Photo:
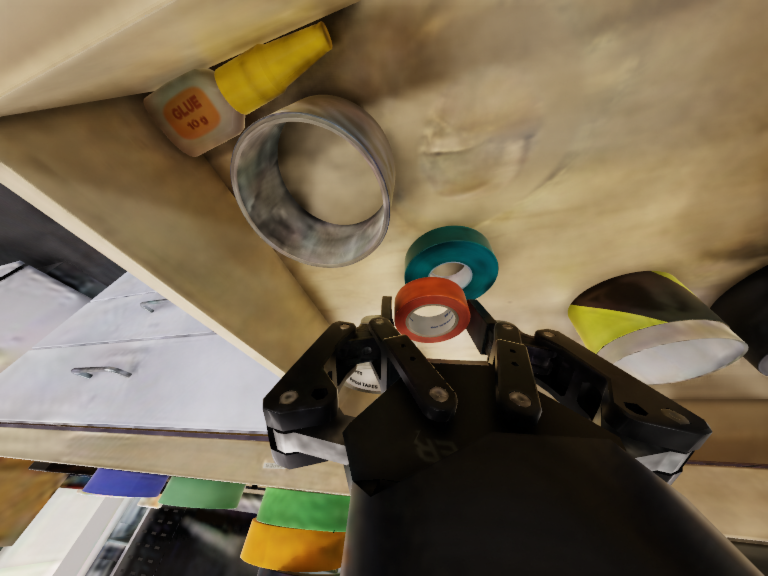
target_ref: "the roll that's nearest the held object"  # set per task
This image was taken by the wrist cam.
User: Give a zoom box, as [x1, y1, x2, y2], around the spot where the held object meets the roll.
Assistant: [290, 120, 560, 390]
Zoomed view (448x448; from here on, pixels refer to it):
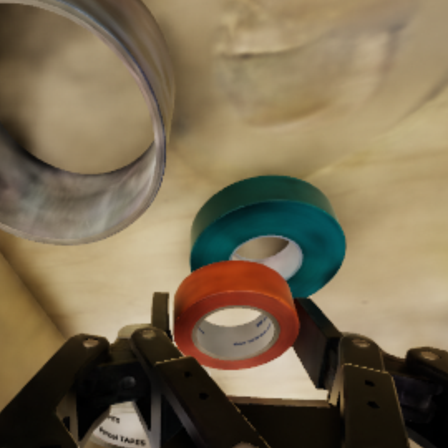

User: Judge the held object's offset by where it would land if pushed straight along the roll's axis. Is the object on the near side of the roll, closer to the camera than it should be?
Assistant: No

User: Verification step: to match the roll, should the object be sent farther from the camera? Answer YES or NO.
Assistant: NO

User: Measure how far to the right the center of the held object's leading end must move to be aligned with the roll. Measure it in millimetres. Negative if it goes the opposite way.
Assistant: 17.9

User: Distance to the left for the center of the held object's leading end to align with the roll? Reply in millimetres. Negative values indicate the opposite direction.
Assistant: -17.9

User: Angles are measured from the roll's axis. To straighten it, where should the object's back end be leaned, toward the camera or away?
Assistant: It should be leaned away from the camera.

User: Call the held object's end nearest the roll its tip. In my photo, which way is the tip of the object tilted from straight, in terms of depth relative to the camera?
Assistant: Away from the camera

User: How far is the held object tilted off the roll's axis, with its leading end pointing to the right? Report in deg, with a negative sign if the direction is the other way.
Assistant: -3

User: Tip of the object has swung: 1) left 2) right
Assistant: 1
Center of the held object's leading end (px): (230, 302)
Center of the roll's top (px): (265, 263)
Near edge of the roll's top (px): (260, 201)
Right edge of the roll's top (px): (347, 253)
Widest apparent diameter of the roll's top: 158 px
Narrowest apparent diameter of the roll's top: 108 px
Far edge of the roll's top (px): (268, 309)
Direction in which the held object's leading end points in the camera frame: [0.05, -0.67, 0.74]
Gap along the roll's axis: 21.0 mm
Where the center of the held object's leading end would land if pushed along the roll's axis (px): (228, 270)
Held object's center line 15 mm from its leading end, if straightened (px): (232, 329)
